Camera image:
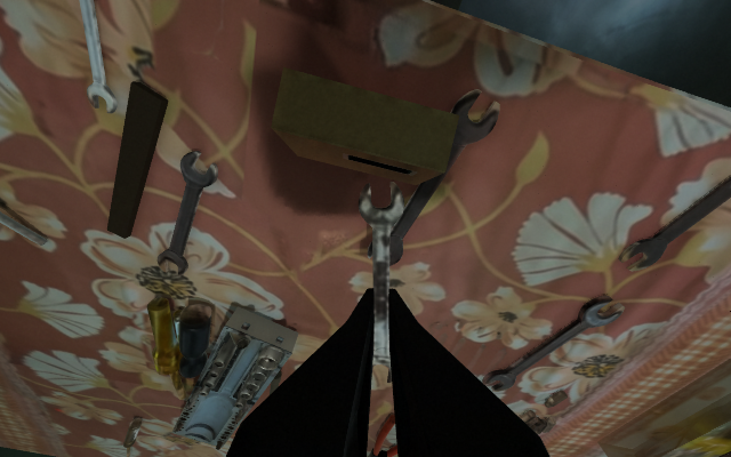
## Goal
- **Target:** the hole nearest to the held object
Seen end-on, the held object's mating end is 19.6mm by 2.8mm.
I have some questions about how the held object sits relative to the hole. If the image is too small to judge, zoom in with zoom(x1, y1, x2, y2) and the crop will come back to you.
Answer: zoom(230, 120, 480, 370)
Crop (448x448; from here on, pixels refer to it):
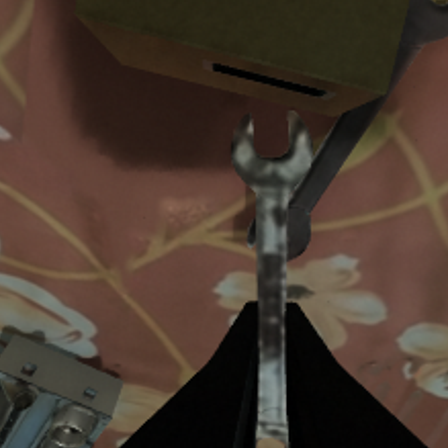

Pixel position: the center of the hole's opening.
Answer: [268, 80]

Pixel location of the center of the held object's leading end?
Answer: [271, 110]

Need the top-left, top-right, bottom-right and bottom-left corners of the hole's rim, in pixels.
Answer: [211, 62], [328, 91], [319, 97], [212, 70]

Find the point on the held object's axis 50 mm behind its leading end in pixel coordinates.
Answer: [270, 305]

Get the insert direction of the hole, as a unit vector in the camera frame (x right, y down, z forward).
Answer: [0.23, -0.97, -0.05]

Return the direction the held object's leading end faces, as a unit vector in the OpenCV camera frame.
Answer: [-0.01, -0.97, -0.23]

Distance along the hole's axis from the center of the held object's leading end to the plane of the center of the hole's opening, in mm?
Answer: 4.2 mm

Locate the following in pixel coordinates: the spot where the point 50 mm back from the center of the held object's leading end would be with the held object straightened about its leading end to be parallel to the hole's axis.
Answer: [223, 315]

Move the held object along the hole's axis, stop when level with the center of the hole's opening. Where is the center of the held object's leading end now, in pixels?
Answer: [275, 92]

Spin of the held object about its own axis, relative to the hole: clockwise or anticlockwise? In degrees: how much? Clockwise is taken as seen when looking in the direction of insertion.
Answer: Anticlockwise, 6.6 degrees

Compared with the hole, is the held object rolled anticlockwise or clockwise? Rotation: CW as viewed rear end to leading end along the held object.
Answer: Anticlockwise

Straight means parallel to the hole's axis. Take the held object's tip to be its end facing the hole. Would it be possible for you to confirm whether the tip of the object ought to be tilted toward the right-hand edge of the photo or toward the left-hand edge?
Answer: It ought to be tilted toward the right-hand edge.

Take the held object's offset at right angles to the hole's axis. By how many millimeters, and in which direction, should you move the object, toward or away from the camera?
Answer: 10.6 mm toward the camera

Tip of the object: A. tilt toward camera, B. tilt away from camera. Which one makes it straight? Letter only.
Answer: B

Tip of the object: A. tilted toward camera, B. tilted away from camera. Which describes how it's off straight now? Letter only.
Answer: A

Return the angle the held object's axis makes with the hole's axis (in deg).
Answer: 17.4 degrees
